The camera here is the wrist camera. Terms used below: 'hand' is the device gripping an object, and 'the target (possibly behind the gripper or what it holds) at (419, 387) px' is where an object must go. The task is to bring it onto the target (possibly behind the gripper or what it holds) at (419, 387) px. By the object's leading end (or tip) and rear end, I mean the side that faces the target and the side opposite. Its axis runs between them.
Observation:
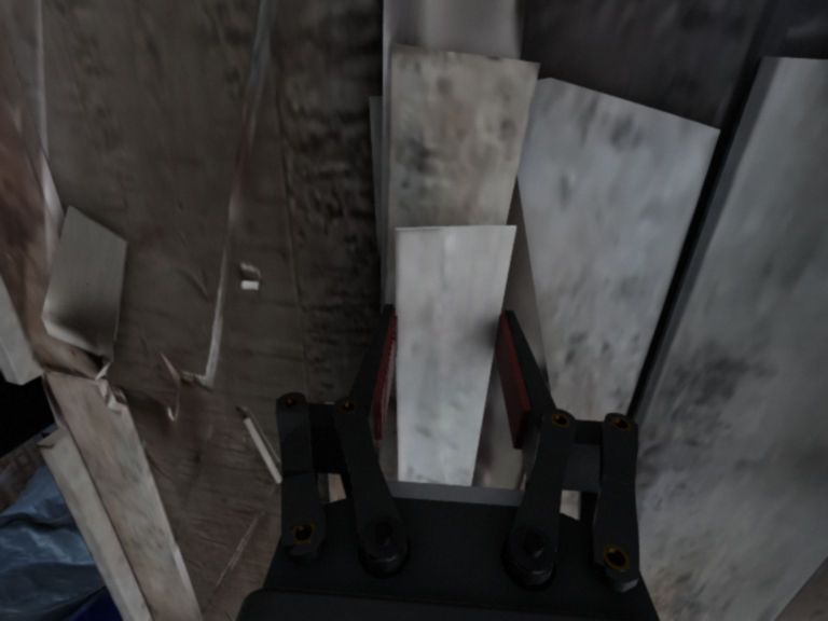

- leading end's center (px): (440, 410)
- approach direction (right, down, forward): [0.18, -0.41, 0.89]
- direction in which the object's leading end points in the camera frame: [-0.05, -0.48, 0.87]
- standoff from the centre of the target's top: 18.6 mm
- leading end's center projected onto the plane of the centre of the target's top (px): (444, 391)
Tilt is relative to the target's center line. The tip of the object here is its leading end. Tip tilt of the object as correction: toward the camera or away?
As correction, the tip should be tilted 2° away from the camera.
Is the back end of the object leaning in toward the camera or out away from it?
away
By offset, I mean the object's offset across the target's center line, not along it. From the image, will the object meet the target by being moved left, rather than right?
Yes
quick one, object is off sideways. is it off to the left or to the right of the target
to the right
